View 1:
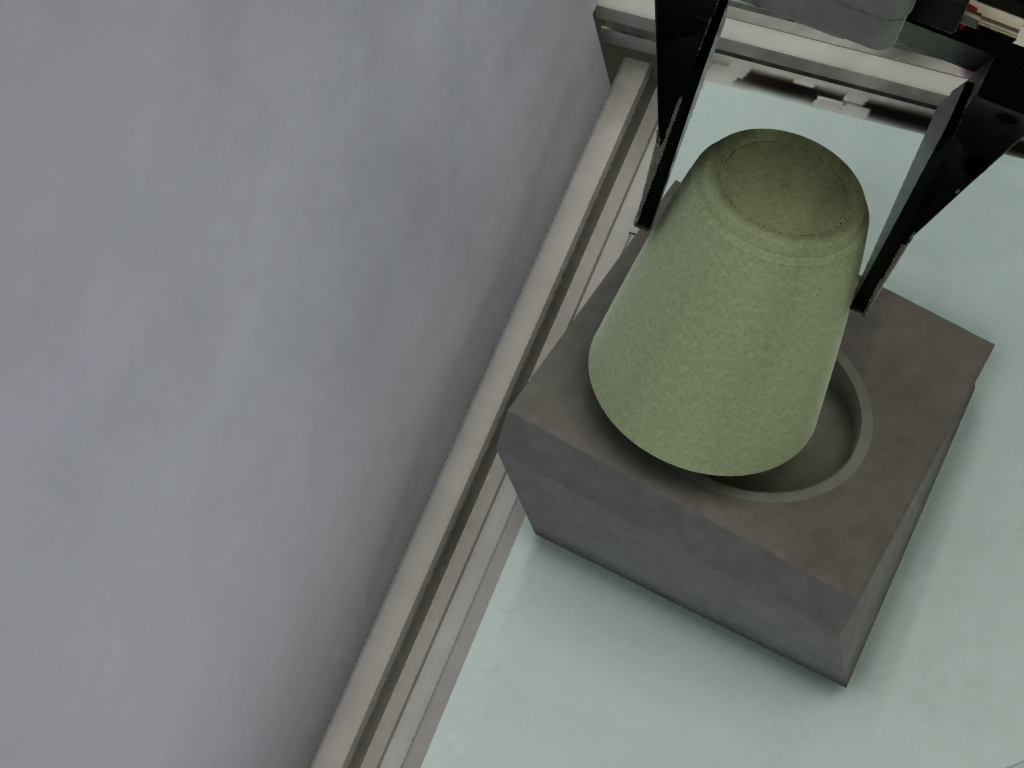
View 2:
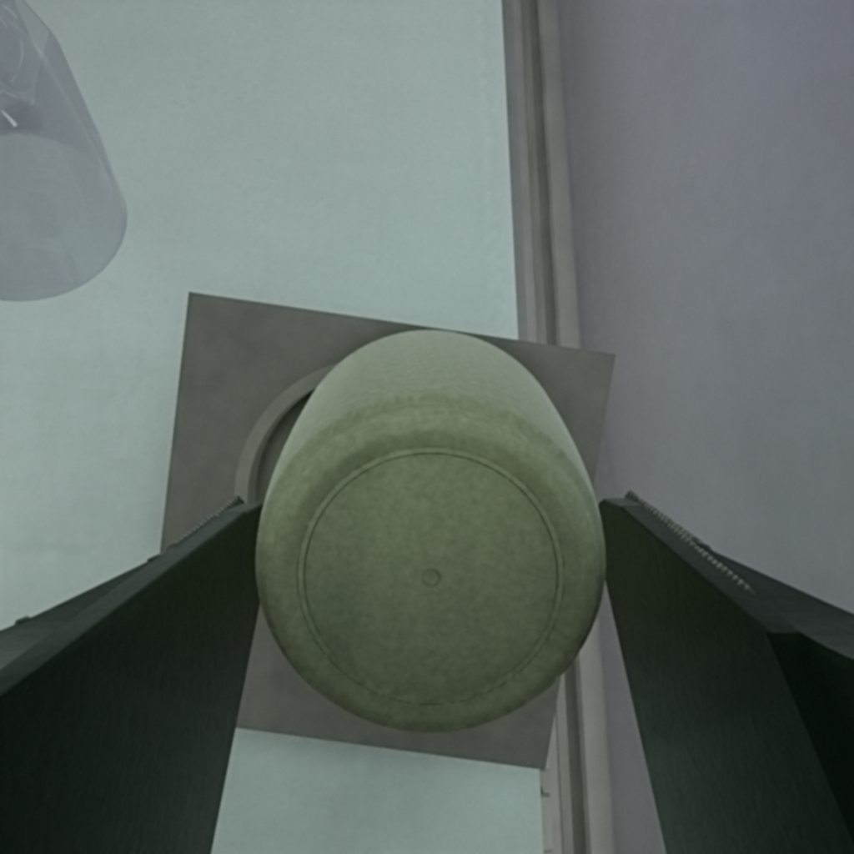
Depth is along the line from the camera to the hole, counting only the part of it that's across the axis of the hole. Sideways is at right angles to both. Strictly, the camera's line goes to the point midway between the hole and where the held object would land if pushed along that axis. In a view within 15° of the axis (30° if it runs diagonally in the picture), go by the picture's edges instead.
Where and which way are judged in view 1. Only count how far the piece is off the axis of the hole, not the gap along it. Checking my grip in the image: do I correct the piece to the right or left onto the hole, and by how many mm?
Right, 16.0 mm
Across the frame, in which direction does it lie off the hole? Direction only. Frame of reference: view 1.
left
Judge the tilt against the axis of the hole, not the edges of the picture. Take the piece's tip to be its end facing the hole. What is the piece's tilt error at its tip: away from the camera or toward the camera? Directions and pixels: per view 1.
The tip is off by 2° toward the camera.
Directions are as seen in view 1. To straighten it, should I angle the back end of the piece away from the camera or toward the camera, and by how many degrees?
Toward the camera, 2 degrees
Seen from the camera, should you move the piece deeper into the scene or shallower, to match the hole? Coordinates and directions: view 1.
Deeper
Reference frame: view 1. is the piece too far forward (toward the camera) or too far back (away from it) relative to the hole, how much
too far forward, 12.8 mm
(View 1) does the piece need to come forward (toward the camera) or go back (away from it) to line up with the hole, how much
back, 12.8 mm
